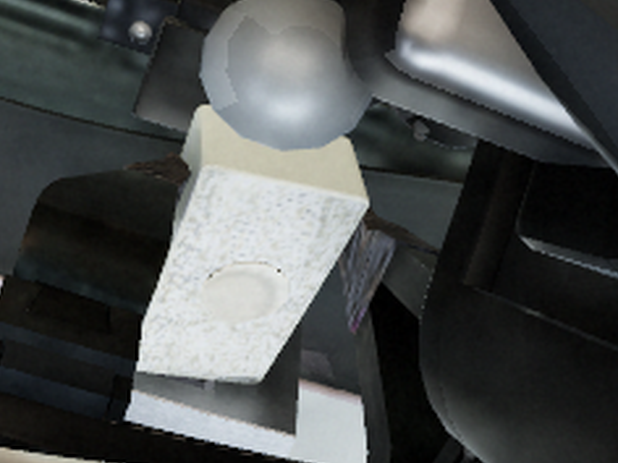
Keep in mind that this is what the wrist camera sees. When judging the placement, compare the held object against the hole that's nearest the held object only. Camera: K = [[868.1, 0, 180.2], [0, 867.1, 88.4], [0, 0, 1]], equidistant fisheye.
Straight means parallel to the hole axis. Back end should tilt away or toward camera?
away

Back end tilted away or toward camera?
toward

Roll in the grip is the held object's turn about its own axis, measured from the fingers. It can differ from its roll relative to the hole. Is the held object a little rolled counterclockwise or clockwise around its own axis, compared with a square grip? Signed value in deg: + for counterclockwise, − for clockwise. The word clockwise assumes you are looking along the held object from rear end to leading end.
9

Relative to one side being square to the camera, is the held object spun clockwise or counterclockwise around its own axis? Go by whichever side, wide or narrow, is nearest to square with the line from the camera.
Counterclockwise

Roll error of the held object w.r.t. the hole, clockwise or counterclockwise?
Counterclockwise

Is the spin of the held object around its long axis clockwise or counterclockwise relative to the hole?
Counterclockwise
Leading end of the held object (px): (191, 346)
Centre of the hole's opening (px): (147, 340)
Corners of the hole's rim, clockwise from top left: (87, 293), (223, 335), (212, 391), (64, 345)
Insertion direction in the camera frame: [-0.26, 0.90, 0.36]
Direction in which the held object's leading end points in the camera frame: [-0.26, 0.80, 0.55]
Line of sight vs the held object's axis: 41°
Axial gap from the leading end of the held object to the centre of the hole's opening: 4 mm
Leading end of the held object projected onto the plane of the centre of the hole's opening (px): (187, 357)
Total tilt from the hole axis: 12°
